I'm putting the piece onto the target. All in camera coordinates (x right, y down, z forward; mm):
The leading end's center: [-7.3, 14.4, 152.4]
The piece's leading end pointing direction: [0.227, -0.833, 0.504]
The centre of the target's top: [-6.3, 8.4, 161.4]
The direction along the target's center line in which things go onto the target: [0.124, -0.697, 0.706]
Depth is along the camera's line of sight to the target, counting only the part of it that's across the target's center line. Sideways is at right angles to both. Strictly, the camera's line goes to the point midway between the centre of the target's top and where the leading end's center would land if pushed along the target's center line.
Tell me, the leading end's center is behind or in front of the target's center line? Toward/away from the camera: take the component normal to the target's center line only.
In front

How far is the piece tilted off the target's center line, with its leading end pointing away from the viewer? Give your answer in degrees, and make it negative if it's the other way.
-15

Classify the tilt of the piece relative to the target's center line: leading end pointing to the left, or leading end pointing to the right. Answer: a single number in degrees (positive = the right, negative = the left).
4
